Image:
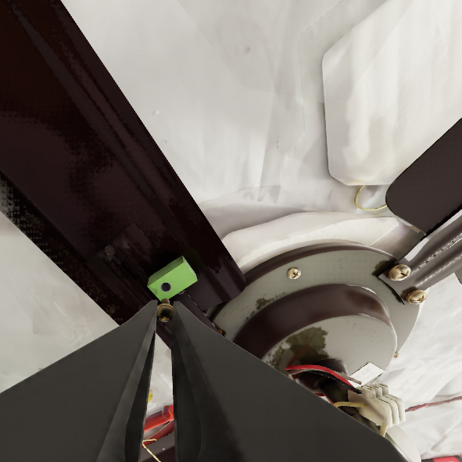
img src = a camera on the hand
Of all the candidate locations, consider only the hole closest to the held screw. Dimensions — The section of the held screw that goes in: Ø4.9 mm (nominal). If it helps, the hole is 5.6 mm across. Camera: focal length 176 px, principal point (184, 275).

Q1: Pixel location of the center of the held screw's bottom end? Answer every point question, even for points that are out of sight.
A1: (165, 301)

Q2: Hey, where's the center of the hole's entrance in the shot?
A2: (165, 287)

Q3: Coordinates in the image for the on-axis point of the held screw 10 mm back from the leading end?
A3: (164, 312)

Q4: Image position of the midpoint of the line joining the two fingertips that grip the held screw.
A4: (164, 311)

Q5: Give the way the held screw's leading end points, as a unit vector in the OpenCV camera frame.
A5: [-0.07, -0.45, 0.89]

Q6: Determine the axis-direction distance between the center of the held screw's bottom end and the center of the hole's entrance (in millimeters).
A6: 7 mm

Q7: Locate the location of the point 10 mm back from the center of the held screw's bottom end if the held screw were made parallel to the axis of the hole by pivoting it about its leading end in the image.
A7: (164, 312)

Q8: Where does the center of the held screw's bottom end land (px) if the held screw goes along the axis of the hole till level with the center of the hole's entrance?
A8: (165, 295)

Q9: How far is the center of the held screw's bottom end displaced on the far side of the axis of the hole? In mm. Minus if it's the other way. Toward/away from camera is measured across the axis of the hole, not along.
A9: 5

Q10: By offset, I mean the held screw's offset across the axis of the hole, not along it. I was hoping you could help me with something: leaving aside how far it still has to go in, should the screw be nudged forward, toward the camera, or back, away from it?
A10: forward

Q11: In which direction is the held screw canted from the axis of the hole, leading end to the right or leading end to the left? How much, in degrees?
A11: 0°

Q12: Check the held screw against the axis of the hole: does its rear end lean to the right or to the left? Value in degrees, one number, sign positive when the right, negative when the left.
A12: 0
